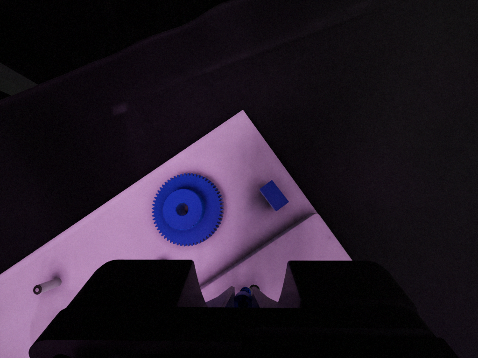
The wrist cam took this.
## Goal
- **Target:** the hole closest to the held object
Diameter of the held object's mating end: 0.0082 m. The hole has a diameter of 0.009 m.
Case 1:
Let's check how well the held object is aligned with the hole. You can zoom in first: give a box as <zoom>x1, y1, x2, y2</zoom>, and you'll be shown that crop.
<zoom>210, 240, 310, 340</zoom>
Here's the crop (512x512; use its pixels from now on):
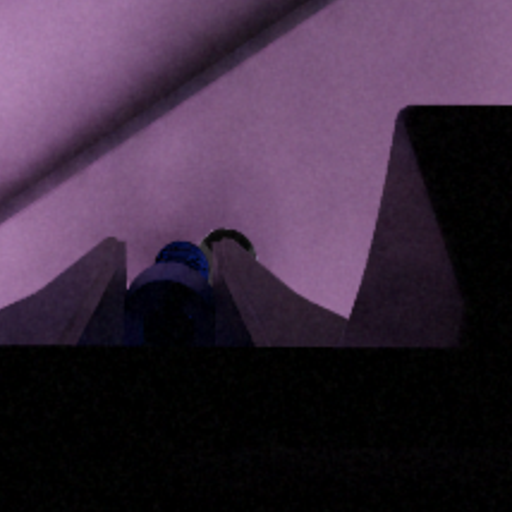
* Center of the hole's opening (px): [226, 261]
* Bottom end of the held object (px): [181, 270]
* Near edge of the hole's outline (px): [230, 229]
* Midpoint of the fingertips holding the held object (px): [165, 267]
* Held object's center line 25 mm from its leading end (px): [166, 328]
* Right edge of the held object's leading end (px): [209, 275]
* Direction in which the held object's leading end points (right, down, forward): [0.10, 0.22, 0.97]
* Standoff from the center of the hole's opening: 7 mm
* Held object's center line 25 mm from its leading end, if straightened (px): [167, 349]
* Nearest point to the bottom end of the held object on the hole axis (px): [224, 279]
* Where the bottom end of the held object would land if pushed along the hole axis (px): [184, 252]
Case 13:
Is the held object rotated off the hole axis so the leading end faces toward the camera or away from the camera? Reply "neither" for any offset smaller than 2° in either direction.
Away
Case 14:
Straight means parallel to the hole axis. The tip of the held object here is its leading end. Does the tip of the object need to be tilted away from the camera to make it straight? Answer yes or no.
no
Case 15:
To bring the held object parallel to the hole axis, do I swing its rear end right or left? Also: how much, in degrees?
Right, 1.0°
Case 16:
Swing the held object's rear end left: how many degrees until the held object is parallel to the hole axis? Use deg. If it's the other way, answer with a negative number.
-1.0
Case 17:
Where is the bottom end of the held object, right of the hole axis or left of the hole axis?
Left
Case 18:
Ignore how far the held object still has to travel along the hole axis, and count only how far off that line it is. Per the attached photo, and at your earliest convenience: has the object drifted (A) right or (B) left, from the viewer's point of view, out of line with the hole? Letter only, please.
B
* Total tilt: 5.5°
